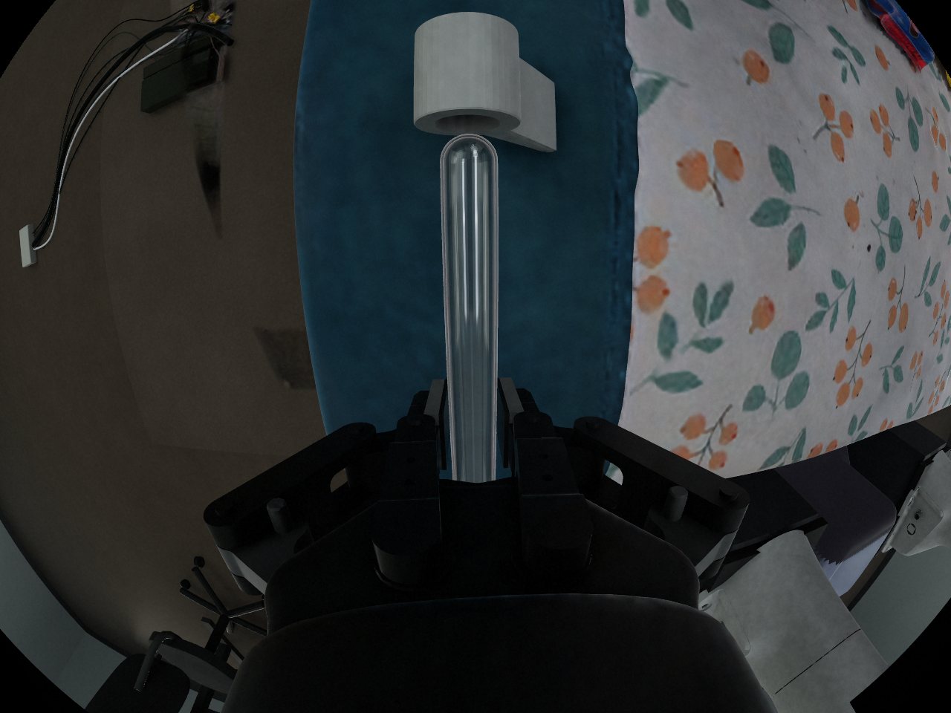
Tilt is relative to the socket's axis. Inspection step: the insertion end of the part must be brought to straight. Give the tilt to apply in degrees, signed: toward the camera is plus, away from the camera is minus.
-3°
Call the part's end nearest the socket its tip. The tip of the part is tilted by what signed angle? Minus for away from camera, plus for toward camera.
+3°
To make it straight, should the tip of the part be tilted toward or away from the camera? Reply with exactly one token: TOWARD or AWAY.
AWAY
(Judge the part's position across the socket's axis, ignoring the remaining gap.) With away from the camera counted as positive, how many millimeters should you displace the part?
8.0 mm
